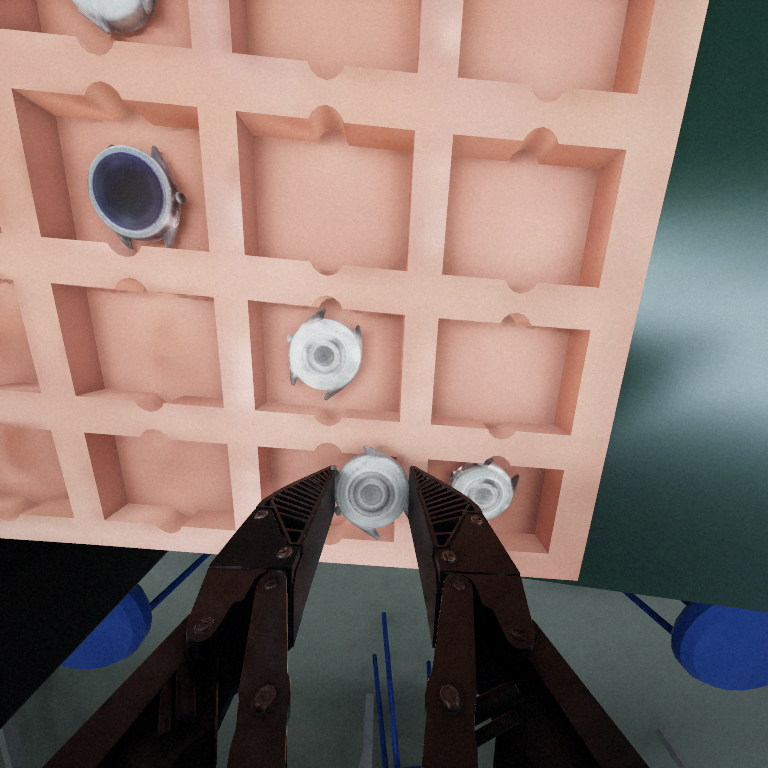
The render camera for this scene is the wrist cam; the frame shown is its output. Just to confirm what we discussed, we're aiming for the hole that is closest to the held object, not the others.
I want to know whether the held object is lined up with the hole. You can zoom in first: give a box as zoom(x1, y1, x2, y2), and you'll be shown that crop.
zoom(180, 300, 540, 660)
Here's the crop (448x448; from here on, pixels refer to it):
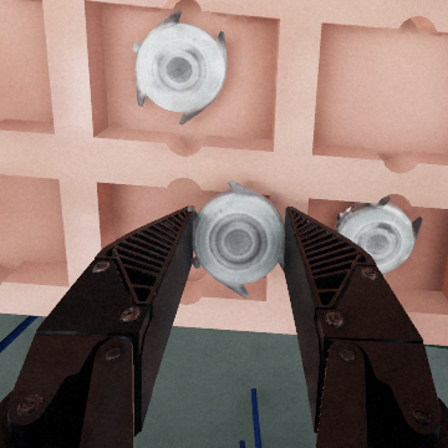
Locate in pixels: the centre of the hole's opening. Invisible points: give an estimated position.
(185,243)
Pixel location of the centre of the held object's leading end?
(239,231)
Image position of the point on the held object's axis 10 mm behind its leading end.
(238,242)
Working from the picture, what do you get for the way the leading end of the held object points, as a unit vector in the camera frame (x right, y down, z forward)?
[0.00, -0.05, 1.00]
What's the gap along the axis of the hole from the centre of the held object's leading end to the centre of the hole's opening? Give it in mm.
8.0 mm
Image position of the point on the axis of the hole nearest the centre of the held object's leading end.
(182,254)
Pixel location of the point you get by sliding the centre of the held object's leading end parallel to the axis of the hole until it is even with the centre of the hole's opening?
(240,221)
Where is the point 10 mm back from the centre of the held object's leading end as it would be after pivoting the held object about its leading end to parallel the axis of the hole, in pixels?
(238,245)
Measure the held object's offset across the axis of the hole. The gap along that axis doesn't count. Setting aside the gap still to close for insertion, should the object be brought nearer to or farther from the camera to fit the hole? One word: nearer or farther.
farther
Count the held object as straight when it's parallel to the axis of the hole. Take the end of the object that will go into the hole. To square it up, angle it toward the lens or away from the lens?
Toward the lens
